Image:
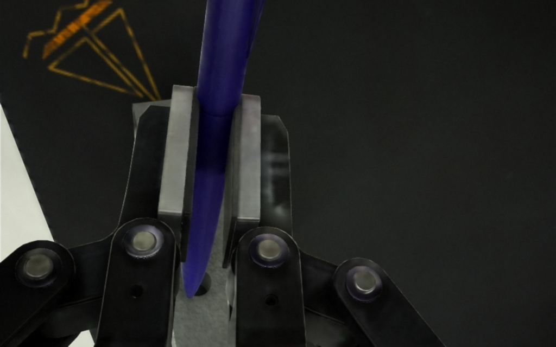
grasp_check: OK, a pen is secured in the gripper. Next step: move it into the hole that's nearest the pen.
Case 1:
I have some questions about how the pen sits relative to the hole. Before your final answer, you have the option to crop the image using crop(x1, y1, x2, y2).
crop(130, 210, 250, 330)
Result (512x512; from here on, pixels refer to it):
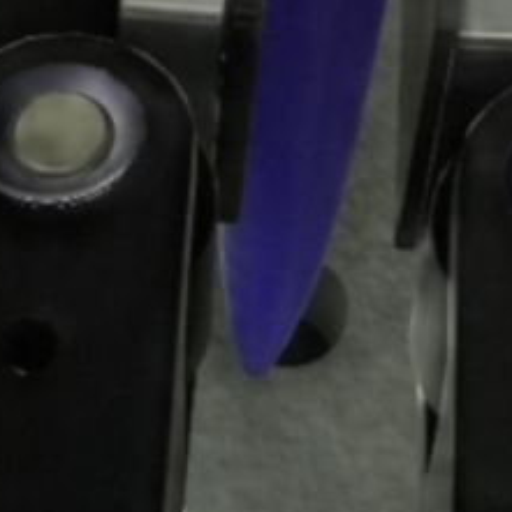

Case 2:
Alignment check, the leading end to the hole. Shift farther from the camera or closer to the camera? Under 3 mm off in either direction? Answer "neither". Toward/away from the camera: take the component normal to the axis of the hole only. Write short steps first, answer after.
Leading end at (256, 363), hole at (288, 309)
Gap along the axis ≈ 3.0 mm
Pushed straight in, it lands at (254, 374)
Its miss has a component of 69.3 px closer to the camera
Scale that way ≈ 11.94 px/mm
Offset = 69.3 / 11.94 = 5.8 mm
Answer: farther

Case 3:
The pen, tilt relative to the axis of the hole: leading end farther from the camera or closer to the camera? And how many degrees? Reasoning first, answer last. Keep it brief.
If it were straight, the pen would be seen about 16° from end-on
It's seen about 30° from end-on
Its tail end leans 30 - 16 = 14° farther from the camera, so its leading end points closer to the camera
Answer: closer, 14°

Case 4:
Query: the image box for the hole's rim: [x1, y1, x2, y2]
[228, 252, 348, 366]

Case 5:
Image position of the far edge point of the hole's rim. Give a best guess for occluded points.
(297, 253)

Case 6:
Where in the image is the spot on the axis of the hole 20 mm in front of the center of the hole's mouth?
(303, 228)

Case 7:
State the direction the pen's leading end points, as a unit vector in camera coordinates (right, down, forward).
[-0.18, 0.67, 0.72]

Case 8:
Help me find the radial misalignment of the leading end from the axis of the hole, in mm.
6.1 mm
